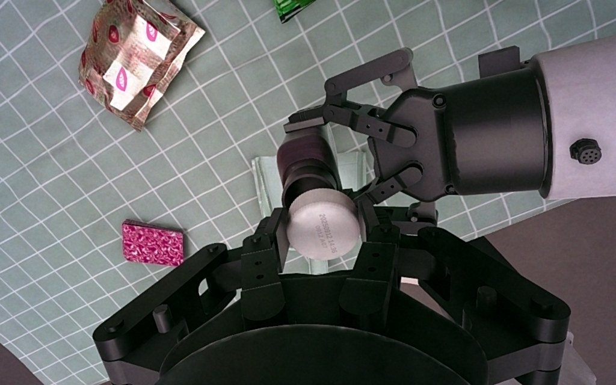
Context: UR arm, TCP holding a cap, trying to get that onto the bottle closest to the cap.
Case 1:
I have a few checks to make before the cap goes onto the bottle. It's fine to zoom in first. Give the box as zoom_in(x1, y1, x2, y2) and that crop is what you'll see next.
zoom_in(270, 140, 410, 280)
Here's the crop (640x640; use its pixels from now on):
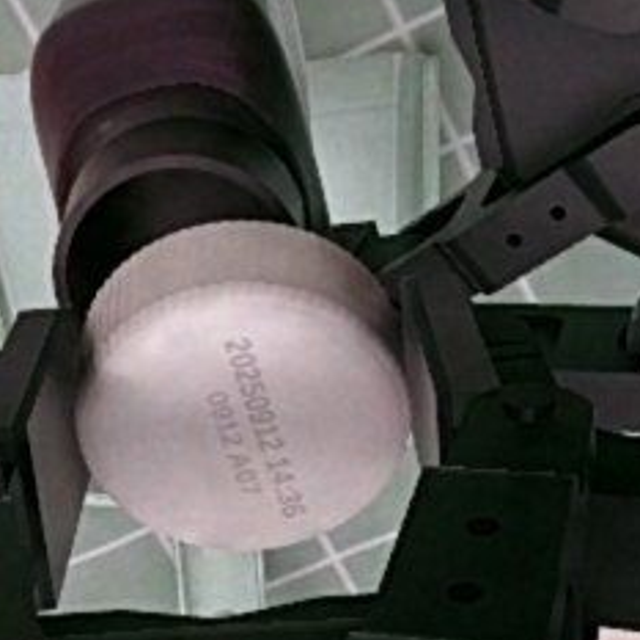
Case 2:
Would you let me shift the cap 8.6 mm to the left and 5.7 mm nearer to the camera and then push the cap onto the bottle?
Not yet. Swing the cap's tail end 11 deg nearer to the camera, pivoting on its leading end. Then make that move, and guide it straight on.
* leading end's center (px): (240, 354)
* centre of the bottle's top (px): (179, 277)
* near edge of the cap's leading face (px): (250, 218)
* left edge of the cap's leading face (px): (80, 349)
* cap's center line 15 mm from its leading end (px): (243, 430)
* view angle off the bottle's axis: 24 deg
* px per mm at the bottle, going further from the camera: 6.8
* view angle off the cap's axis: 37 deg
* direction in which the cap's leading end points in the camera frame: [0.02, -0.54, 0.84]
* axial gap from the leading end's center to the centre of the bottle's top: 10.8 mm
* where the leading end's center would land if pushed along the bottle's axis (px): (240, 318)
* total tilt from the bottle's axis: 11 deg
